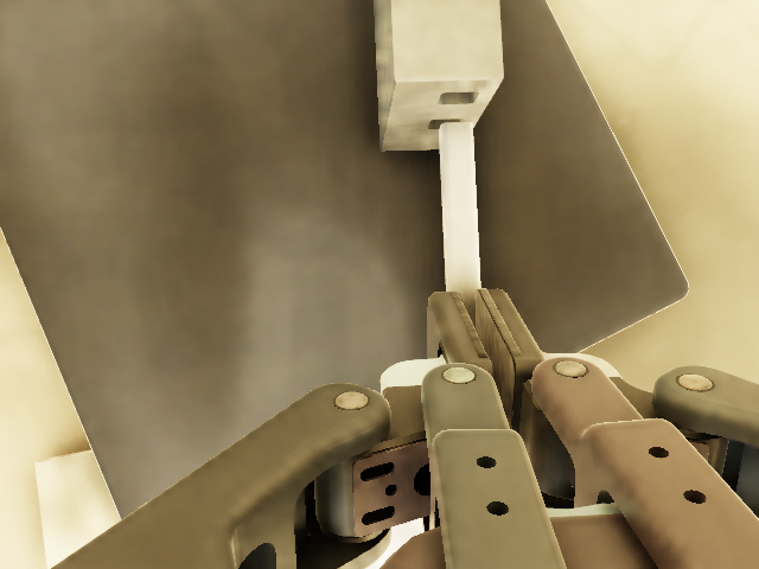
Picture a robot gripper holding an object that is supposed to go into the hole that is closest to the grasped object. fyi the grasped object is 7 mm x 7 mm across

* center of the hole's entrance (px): [445, 124]
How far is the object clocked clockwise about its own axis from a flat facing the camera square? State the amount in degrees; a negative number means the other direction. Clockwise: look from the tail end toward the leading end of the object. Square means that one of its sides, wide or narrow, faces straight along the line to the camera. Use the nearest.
9
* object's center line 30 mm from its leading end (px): [461, 259]
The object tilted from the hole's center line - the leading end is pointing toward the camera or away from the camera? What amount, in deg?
0 deg
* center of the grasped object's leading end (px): [455, 126]
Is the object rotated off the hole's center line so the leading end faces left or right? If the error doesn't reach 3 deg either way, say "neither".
neither
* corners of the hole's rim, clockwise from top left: [430, 119], [465, 118], [460, 128], [426, 129]
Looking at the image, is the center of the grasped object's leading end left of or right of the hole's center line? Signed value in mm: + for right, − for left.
2.1
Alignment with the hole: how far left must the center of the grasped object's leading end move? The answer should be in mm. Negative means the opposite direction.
2.1
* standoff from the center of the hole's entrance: 0.8 mm
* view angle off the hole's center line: 74 deg
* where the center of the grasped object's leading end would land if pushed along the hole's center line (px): [455, 123]
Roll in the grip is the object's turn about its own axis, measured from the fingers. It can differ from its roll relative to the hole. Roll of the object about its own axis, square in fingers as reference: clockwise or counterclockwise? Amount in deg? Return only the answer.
counterclockwise, 1 deg
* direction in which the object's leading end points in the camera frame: [-0.04, -1.00, 0.09]
